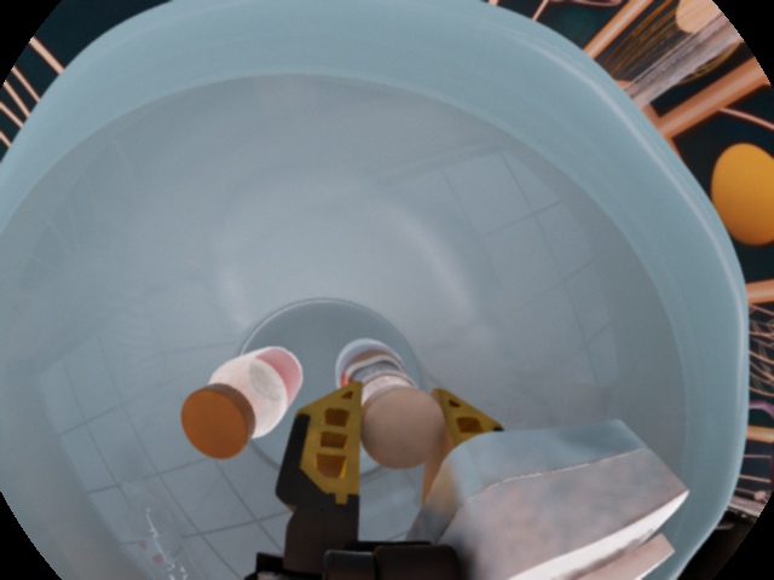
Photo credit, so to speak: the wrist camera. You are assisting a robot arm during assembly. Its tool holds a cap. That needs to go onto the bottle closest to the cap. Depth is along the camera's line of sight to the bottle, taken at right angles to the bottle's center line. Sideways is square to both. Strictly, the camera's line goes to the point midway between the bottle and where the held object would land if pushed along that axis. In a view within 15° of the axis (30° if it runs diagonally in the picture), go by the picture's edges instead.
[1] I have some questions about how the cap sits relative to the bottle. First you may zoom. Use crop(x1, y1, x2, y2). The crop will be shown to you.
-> crop(320, 340, 450, 470)
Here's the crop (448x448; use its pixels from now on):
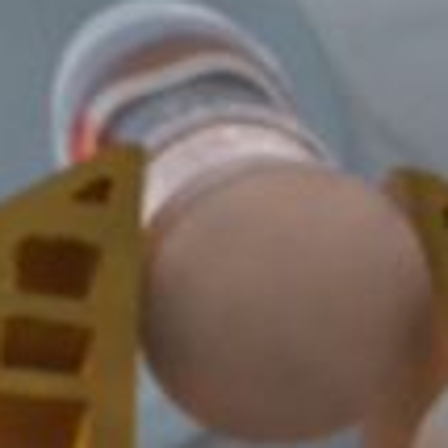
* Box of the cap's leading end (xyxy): [128, 154, 404, 417]
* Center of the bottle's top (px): x=246, y=251
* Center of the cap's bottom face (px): x=269, y=289
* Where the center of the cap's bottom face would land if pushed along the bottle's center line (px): x=246, y=250
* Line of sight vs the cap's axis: 16°
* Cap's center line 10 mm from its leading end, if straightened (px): x=284, y=314
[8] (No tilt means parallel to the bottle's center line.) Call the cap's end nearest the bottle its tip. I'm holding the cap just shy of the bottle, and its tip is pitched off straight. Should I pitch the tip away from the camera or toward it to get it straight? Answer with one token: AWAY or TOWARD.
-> TOWARD
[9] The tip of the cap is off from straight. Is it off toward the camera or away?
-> away
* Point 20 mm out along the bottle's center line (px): x=272, y=295
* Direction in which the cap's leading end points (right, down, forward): [-0.15, 0.23, 0.96]
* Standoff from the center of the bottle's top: 18.0 mm
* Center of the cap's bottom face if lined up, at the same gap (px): x=269, y=290
